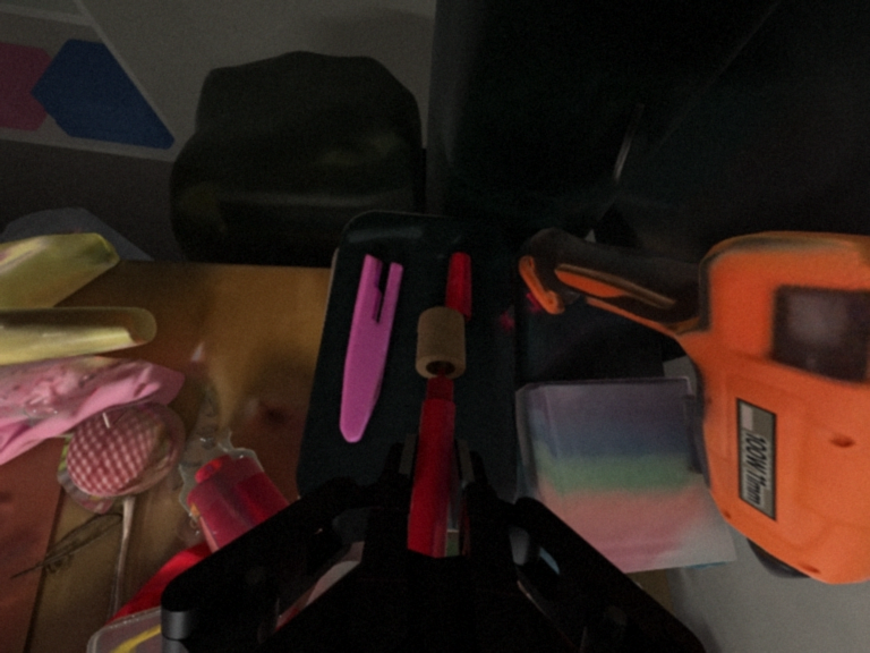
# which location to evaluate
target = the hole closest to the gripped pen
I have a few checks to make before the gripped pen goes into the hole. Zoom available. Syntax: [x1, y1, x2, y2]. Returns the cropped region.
[350, 340, 500, 490]
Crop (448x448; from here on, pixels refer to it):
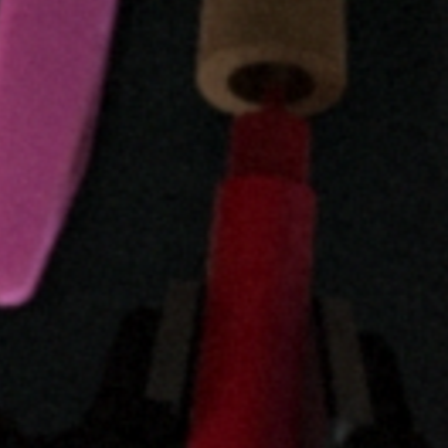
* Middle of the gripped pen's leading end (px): (275, 84)
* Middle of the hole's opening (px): (271, 84)
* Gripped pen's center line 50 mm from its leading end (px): (252, 346)
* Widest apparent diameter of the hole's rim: 90 px
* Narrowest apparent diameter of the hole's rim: 45 px
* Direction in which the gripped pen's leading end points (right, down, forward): [0.09, -0.84, 0.54]
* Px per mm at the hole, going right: 4.9
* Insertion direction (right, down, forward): [0.03, -0.80, 0.60]
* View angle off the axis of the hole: 60°
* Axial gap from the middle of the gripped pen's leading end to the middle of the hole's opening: 1 mm
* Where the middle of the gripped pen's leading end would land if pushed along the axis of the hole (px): (275, 80)
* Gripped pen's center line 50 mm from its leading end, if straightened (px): (269, 341)
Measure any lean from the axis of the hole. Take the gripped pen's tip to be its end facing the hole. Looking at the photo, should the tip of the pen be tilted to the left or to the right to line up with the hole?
To the left.
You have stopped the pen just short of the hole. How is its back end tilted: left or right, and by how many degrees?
Left, 3°
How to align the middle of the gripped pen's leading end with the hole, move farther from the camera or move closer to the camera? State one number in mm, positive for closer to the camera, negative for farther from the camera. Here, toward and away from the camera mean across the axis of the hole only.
-2
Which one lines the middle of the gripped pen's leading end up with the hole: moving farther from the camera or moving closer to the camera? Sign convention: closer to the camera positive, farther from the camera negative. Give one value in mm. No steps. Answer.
-2
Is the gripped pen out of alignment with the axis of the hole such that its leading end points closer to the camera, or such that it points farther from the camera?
Closer
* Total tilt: 6°
